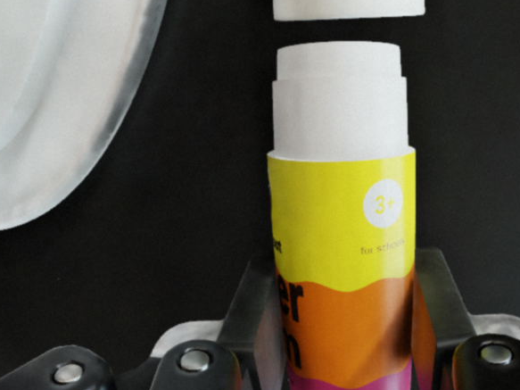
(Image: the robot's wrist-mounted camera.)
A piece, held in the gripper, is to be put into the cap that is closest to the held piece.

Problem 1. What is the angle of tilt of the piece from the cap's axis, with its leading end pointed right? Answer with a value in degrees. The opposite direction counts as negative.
1
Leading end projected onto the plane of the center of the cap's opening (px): (337, 16)
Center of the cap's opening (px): (349, 15)
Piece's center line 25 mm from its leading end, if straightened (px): (344, 164)
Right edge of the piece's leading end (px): (399, 45)

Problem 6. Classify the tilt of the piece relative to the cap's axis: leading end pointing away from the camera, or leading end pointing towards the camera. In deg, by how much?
13° away

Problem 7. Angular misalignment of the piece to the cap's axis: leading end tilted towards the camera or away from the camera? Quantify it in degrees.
13° away

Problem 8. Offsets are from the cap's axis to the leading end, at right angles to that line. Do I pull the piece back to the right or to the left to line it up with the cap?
right

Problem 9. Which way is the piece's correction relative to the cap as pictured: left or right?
Right
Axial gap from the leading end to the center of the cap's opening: 6 mm
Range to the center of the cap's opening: 8.7 cm

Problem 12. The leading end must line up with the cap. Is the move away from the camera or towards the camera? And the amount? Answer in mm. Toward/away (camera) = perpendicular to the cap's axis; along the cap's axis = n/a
Can't tell exactly from this view: probably between 0 mm and 23 mm away. I'd look again from closer, or from another side.
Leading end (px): (338, 46)
